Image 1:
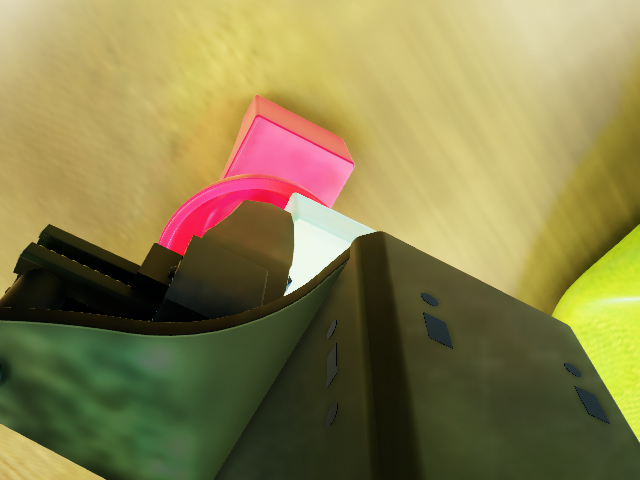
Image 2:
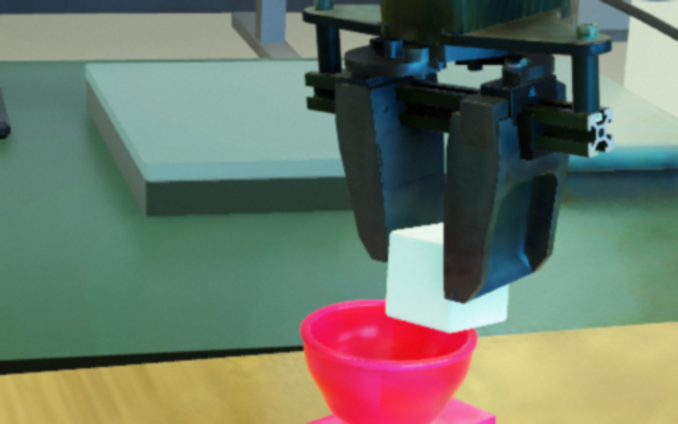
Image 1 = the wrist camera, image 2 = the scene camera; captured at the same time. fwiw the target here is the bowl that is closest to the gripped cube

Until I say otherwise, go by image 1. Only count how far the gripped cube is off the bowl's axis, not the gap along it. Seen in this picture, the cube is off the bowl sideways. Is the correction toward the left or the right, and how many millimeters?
Toward the left, 14.3 mm
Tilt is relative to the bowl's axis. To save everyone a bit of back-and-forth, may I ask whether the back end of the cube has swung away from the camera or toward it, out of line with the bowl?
Toward
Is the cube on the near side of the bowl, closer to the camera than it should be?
Yes
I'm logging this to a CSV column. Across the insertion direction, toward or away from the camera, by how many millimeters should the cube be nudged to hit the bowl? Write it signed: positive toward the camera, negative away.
-4.4
